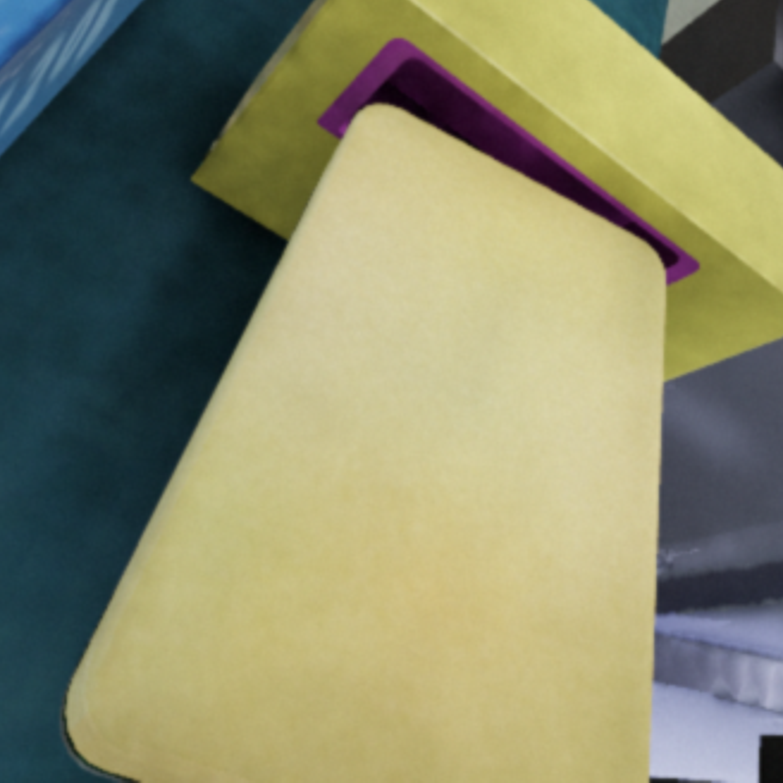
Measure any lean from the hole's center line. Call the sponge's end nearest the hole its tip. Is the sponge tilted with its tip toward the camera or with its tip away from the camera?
It's tilted 3.2° with its tip away from the camera.

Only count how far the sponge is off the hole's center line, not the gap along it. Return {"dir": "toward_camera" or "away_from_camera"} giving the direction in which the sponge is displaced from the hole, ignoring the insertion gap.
{"dir": "away_from_camera"}

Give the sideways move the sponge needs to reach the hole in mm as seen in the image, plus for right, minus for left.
+3.0 mm

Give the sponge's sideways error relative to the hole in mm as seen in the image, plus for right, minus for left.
-3.0 mm

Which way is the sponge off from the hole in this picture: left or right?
left

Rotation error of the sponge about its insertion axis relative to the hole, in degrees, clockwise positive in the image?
-10.3

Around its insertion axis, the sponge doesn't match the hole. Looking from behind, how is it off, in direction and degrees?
Counter-clockwise by 10.3°

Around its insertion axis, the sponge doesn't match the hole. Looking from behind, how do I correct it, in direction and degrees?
Clockwise by 10.3°
